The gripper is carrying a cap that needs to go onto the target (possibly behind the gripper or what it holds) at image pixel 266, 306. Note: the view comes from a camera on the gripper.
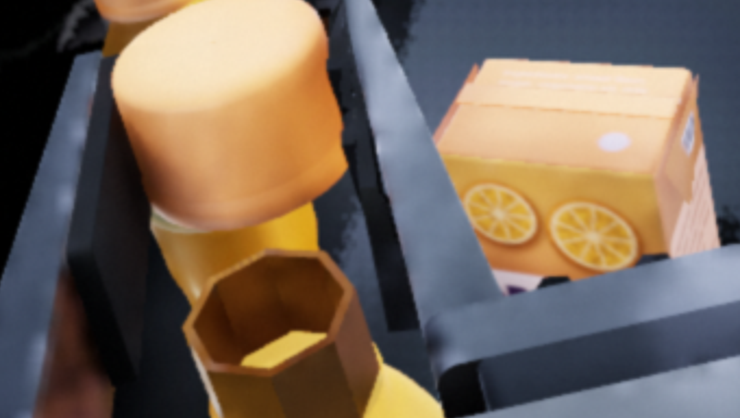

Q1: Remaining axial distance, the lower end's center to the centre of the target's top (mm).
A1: 21.3 mm
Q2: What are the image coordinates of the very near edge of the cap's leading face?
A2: [274, 219]
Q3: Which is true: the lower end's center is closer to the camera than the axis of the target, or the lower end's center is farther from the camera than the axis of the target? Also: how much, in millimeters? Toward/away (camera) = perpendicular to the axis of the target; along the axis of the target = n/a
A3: farther, 5.0 mm
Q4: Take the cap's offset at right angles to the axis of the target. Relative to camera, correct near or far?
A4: Near
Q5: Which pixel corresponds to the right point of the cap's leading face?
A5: [354, 121]
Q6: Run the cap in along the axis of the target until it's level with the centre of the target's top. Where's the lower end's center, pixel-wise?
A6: [290, 273]
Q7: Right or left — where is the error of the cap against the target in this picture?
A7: Right
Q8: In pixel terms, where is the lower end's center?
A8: [251, 157]
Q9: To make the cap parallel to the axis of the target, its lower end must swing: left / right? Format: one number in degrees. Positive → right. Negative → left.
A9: 0
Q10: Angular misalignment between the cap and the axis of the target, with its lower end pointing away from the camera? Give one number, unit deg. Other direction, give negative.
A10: -1
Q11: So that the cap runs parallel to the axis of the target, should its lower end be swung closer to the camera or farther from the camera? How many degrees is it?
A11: farther, 1 degree
